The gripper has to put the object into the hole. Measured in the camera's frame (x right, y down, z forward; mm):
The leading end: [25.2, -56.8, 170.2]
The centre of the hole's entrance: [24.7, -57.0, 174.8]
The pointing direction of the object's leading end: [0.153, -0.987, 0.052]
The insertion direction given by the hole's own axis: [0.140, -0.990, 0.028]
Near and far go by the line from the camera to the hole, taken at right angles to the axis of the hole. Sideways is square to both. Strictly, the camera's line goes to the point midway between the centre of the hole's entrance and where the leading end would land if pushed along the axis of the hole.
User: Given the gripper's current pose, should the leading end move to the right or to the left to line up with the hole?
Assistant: Left

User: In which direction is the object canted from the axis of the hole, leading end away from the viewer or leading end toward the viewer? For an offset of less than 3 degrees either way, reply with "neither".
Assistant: neither

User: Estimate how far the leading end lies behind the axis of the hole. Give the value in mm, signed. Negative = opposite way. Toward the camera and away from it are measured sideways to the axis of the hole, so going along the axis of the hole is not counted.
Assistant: -4.4

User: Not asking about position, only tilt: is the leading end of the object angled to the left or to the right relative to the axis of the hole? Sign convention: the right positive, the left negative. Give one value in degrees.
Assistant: 1
